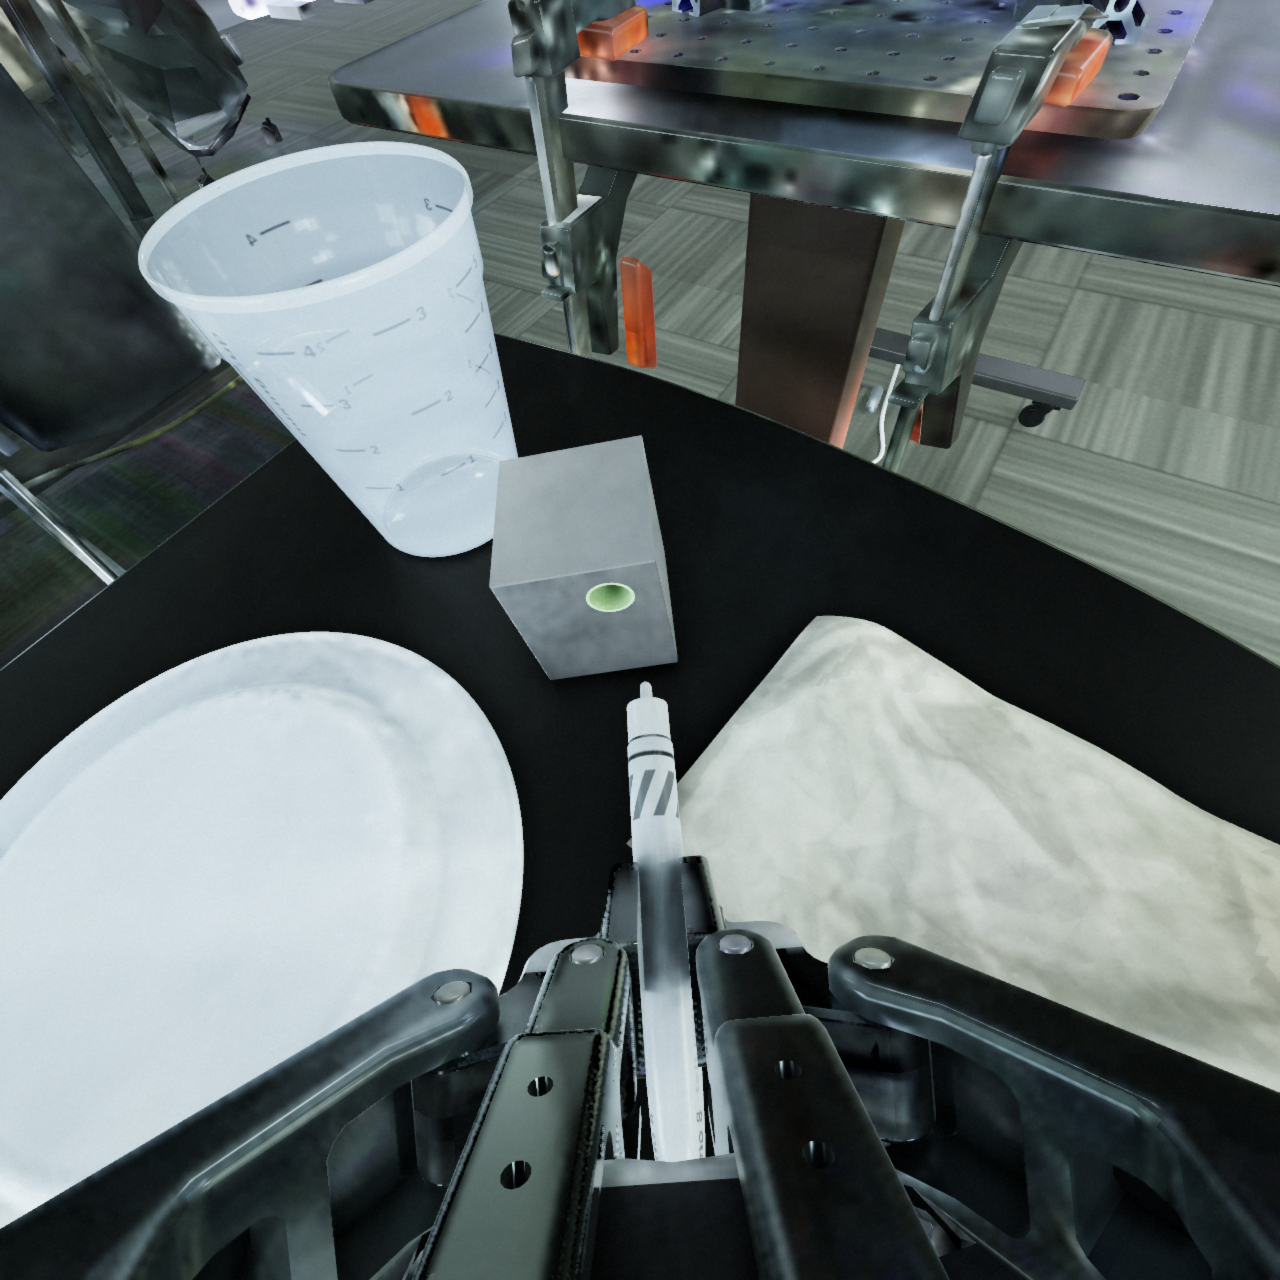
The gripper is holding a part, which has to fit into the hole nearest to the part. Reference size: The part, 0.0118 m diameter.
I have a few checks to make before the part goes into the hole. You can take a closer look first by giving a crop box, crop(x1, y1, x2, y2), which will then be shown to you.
crop(460, 470, 860, 870)
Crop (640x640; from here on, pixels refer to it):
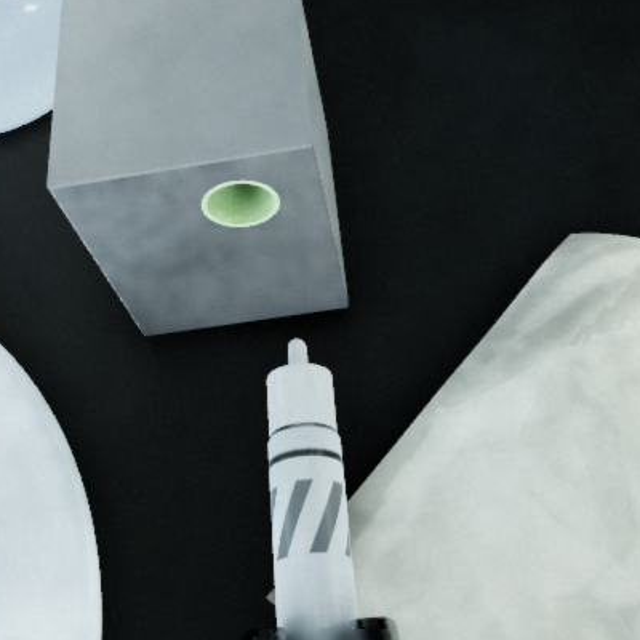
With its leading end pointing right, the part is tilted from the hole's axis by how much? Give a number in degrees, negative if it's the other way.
+1
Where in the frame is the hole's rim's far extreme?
x=242, y=223
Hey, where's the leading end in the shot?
x=296, y=339
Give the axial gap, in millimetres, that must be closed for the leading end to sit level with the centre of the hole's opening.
25.7 mm
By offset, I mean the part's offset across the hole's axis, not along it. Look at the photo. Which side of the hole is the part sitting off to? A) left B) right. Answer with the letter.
B
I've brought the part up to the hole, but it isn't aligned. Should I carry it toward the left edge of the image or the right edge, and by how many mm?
The left edge, 8.2 mm
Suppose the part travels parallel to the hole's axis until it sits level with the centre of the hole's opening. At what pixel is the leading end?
x=286, y=218
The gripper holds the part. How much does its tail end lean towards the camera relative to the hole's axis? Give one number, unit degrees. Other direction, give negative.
+1
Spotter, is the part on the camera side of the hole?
No
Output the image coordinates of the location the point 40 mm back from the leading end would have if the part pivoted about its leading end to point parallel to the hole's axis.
x=317, y=576
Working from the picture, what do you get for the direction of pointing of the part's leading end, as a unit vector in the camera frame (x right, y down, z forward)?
[-0.06, -0.84, 0.54]
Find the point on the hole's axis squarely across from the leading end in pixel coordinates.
x=247, y=328
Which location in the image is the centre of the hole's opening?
x=240, y=204
